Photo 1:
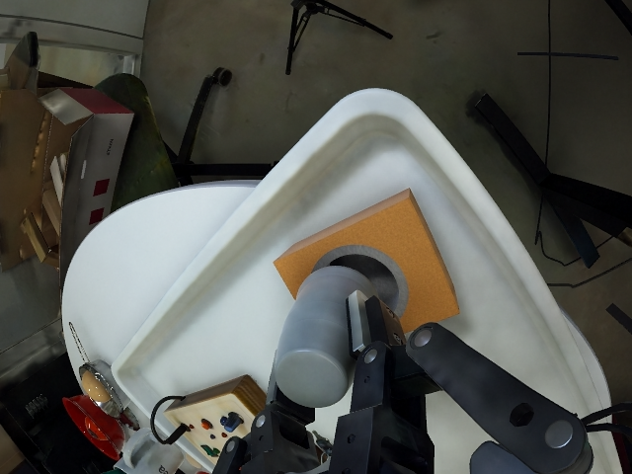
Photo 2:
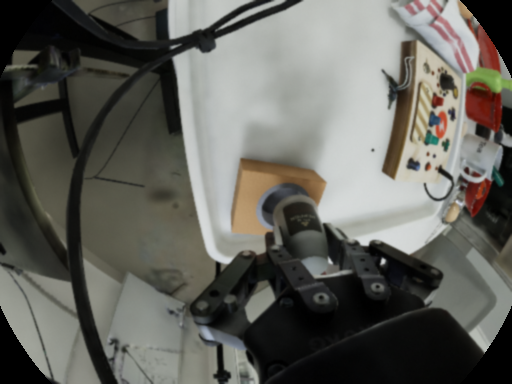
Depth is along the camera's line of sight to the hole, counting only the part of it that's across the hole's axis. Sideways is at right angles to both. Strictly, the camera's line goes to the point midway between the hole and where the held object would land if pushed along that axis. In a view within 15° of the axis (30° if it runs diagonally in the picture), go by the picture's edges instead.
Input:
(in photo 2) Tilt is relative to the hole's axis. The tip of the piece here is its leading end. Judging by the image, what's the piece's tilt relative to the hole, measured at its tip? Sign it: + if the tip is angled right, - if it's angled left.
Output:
7°
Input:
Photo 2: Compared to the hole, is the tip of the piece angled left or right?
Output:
Right.
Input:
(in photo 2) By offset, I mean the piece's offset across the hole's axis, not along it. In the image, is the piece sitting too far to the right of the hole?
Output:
Yes
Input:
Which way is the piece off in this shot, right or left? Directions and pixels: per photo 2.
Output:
It's off to the right.
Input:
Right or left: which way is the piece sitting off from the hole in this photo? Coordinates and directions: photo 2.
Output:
right
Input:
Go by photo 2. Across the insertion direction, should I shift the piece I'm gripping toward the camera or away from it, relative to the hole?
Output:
I should shift it toward the camera.
